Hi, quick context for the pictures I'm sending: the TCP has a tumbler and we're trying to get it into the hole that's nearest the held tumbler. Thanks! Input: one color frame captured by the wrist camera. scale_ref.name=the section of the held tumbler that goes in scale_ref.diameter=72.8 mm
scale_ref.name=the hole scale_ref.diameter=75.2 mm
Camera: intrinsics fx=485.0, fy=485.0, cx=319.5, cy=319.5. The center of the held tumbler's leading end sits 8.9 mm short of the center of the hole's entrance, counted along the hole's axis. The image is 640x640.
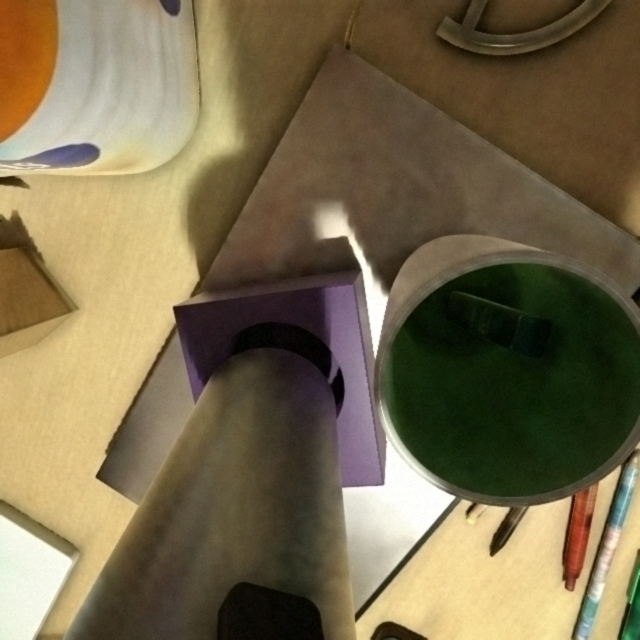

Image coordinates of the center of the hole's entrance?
(277, 387)

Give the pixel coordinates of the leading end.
(269, 407)

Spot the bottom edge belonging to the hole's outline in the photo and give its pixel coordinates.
(279, 448)

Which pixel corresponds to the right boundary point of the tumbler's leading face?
(334, 406)

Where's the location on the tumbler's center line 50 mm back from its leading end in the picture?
(258, 461)

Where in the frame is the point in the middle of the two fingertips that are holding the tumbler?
(261, 622)

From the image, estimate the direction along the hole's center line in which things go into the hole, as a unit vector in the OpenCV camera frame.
[0.16, -0.24, 0.96]

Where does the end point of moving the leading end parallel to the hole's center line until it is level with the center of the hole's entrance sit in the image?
(273, 400)

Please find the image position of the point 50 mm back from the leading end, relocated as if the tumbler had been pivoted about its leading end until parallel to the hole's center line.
(240, 452)

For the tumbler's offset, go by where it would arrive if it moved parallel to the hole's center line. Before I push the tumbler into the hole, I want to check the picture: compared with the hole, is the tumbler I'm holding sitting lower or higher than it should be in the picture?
lower

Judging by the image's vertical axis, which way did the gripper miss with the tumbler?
Down

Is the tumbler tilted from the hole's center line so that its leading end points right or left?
left

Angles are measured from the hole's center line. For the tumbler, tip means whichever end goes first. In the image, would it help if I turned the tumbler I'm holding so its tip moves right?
Yes

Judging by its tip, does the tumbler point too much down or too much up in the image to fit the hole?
up

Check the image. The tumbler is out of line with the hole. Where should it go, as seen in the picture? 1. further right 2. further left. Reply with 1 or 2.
1
